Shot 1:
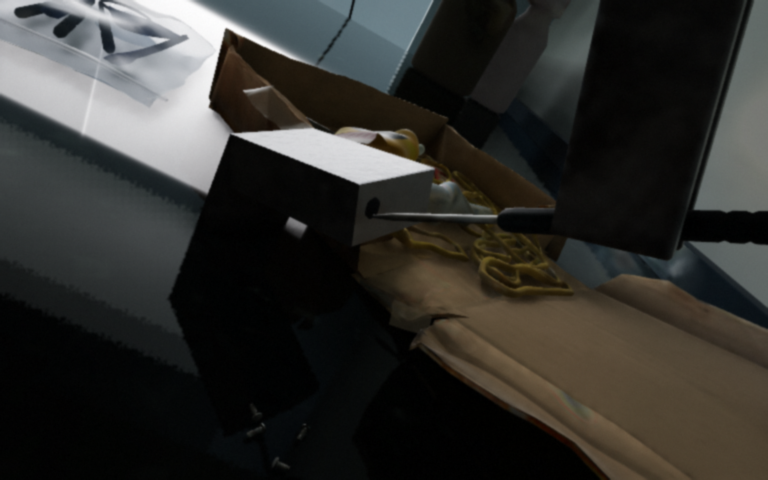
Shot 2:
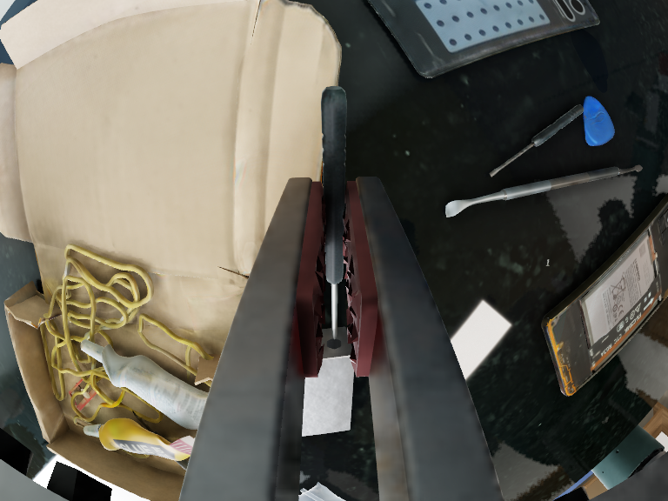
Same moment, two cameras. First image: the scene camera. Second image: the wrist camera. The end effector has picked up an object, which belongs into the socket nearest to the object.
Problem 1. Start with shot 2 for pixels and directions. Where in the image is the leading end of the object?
[334, 338]

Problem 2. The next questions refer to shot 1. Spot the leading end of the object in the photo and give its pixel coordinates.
[373, 216]

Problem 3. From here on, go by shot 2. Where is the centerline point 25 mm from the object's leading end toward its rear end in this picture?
[334, 295]

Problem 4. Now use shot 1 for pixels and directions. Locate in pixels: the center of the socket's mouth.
[372, 208]

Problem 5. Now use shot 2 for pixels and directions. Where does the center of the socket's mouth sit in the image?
[334, 343]

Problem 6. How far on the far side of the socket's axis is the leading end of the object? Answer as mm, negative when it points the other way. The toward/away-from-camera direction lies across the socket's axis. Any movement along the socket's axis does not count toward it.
2

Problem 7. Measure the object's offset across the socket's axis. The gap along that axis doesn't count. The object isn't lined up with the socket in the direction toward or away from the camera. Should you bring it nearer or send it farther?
Nearer

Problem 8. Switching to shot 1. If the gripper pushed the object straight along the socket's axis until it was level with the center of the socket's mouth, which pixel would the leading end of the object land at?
[370, 215]

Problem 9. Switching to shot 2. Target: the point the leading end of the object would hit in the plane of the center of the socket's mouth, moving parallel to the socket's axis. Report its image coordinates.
[334, 340]

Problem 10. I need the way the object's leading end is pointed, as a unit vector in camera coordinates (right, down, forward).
[0.01, 0.72, 0.69]

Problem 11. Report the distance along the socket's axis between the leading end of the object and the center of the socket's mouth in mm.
1 mm

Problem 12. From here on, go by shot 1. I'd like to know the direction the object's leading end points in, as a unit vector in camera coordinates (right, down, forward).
[-0.81, -0.05, 0.59]

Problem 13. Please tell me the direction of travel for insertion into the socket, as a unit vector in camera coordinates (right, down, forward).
[-0.76, -0.35, 0.54]

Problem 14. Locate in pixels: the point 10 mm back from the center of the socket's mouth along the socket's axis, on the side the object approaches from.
[405, 222]

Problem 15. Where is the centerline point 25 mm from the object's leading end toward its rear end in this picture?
[468, 219]

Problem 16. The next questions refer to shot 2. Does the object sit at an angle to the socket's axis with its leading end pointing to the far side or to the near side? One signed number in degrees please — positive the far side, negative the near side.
18

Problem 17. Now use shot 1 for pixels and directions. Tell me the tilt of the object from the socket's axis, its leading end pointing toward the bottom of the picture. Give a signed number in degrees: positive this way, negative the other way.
17

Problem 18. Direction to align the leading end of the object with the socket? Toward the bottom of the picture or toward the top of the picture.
Up

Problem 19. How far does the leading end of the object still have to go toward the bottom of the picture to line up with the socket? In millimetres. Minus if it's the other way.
-2
